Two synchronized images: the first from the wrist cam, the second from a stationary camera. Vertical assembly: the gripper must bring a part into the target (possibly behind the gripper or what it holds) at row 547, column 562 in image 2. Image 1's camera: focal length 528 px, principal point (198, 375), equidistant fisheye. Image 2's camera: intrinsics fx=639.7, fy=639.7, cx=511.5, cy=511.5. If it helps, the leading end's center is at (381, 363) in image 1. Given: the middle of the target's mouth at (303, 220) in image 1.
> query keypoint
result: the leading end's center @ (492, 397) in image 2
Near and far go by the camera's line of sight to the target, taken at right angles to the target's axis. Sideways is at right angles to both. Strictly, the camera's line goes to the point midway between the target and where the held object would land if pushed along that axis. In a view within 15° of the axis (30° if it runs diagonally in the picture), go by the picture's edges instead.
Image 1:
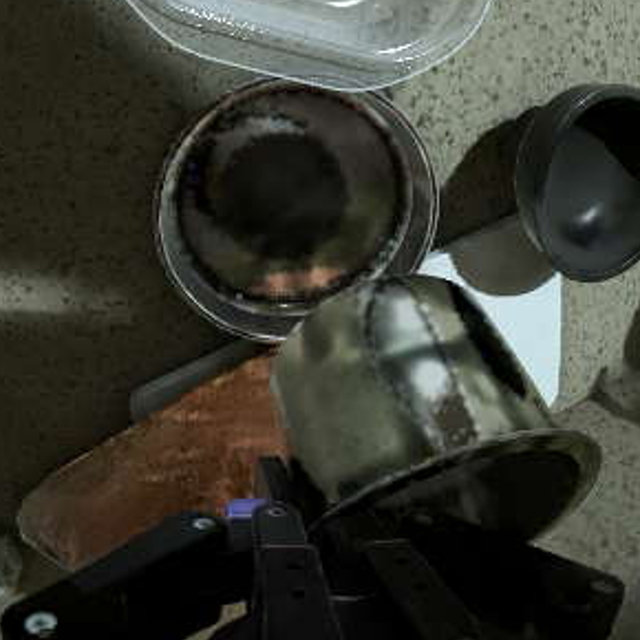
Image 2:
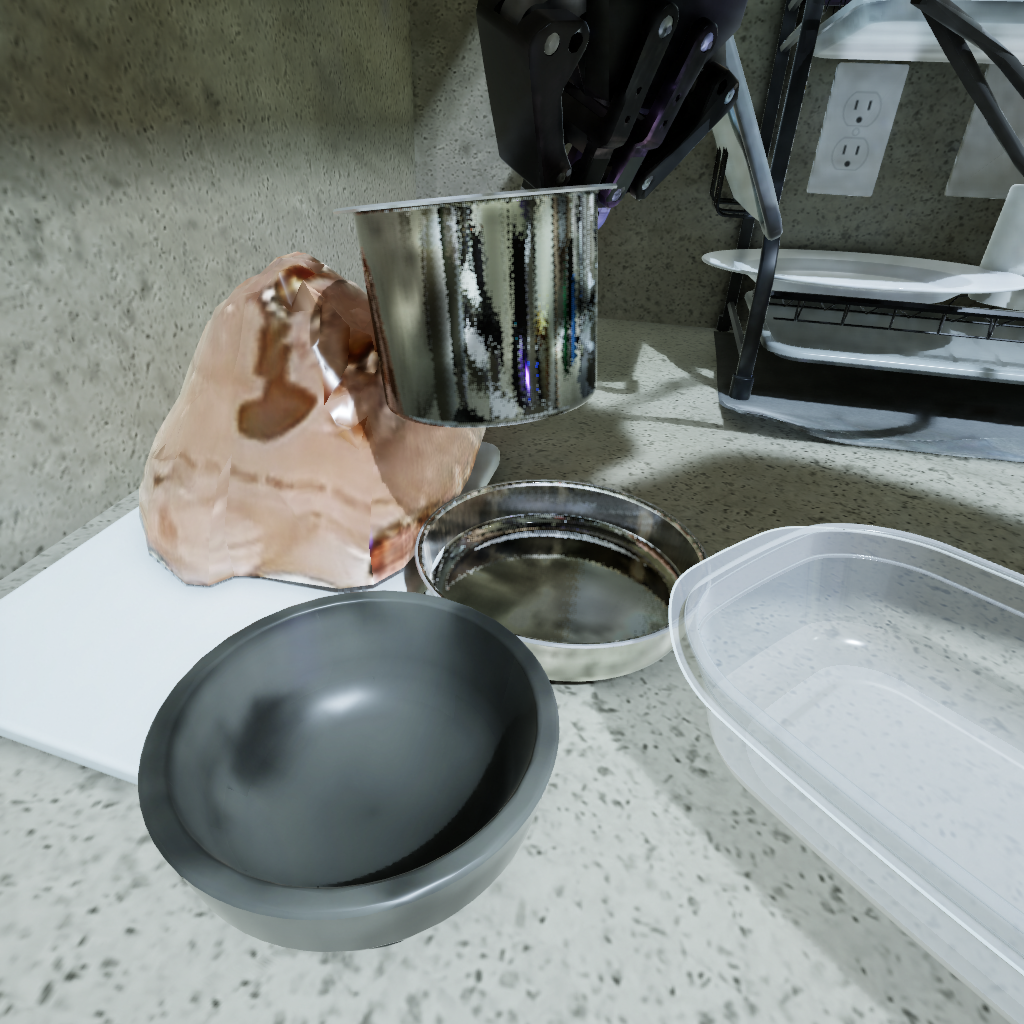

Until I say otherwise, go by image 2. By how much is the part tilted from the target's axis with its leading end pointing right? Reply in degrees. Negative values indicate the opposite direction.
+6
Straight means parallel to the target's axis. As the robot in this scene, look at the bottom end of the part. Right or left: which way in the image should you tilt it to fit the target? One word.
left
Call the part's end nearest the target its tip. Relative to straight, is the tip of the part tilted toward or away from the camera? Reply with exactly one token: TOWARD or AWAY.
TOWARD
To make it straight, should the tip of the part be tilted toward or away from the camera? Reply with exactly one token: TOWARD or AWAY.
AWAY
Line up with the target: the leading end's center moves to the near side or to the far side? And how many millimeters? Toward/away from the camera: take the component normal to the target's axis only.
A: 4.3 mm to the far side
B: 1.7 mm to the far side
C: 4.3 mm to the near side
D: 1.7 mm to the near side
C
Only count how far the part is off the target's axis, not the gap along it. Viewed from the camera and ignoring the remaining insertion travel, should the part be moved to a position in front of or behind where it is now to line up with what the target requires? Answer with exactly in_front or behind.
in_front
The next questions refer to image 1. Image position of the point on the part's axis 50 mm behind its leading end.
(424, 472)
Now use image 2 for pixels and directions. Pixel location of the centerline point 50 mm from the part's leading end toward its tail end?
(482, 269)
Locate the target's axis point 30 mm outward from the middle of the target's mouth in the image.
(567, 490)
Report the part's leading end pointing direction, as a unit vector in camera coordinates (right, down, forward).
[0.06, 0.90, 0.43]
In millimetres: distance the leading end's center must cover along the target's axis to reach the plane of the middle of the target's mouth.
69.4 mm
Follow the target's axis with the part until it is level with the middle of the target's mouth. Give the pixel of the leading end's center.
(488, 537)
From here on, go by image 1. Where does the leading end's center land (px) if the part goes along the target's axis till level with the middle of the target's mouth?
(334, 278)
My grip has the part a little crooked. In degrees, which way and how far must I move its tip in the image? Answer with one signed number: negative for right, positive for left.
4°
